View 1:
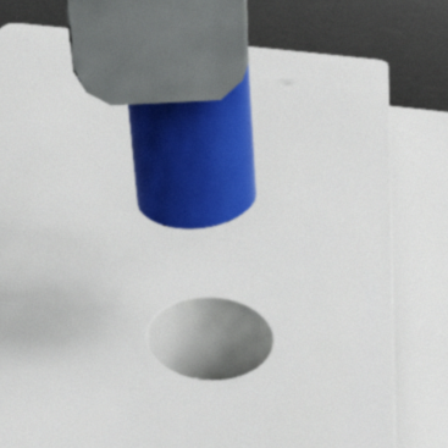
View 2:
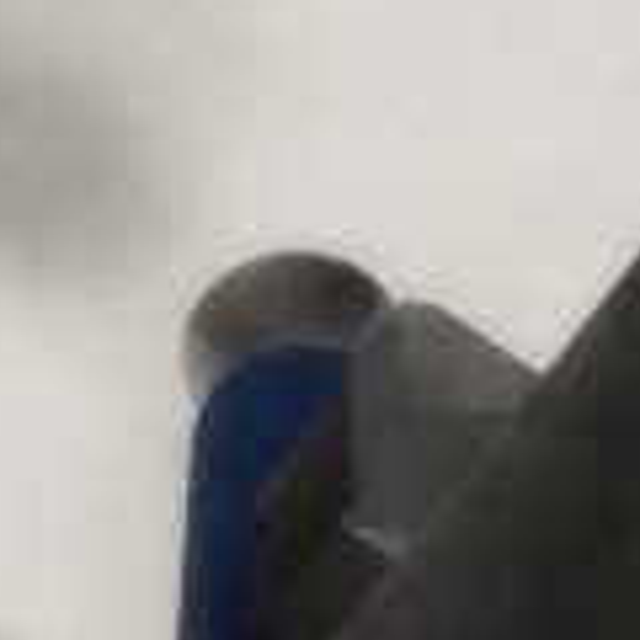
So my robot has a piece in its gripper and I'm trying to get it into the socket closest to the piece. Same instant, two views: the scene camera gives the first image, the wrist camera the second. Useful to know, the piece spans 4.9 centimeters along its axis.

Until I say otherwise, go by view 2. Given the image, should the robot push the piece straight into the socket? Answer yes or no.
No. Tilt the piece's tail end 4 degrees to the right and 4 degrees further from the camera, pivoting on its leading end. Move the piece 3.5 mm further from the camera. Then guide it straight in.
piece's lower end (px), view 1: (197, 199)
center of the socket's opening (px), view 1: (210, 335)
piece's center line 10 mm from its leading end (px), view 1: (191, 129)
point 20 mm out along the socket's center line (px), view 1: (216, 201)
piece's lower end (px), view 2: (308, 452)
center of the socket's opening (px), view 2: (293, 356)
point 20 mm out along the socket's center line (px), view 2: (321, 507)
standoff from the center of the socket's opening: 18.9 mm
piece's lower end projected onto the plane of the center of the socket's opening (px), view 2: (283, 314)
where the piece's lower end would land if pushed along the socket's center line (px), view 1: (192, 322)
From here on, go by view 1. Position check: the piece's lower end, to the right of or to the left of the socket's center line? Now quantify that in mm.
left, 2.5 mm
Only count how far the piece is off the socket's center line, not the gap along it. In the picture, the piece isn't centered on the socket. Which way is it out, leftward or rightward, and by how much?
Leftward, 2.5 mm
